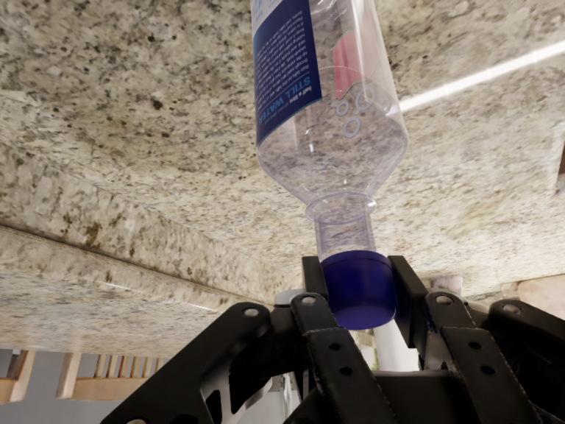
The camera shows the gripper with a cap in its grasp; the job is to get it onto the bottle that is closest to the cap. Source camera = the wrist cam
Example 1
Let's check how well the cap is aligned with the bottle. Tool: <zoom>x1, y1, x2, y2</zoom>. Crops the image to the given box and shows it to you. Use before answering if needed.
<zoom>290, 220, 420, 350</zoom>
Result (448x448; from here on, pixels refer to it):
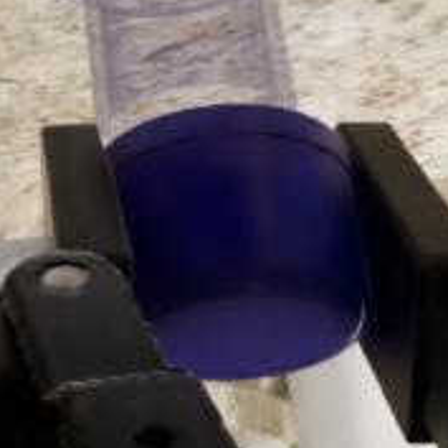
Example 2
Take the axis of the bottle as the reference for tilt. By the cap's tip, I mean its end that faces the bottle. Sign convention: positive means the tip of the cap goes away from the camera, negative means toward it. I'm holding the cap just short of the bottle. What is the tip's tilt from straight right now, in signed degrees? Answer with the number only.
11.8
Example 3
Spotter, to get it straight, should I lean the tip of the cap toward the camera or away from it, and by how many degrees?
Toward the camera, 11.8°
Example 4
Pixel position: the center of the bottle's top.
[195, 116]
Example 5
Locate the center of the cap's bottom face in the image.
[216, 168]
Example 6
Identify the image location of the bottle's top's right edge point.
[299, 103]
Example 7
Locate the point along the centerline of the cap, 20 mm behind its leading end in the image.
[238, 324]
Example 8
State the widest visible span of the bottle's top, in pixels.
204 px
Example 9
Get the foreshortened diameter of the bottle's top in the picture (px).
65 px
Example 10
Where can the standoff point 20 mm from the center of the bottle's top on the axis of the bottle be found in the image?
[218, 277]
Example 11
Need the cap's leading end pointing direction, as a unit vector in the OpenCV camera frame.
[-0.01, -0.80, 0.60]
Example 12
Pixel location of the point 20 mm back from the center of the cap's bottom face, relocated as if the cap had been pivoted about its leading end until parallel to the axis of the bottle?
[241, 334]
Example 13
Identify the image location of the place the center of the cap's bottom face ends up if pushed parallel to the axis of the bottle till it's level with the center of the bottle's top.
[209, 119]
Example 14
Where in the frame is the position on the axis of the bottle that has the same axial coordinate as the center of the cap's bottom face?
[203, 166]
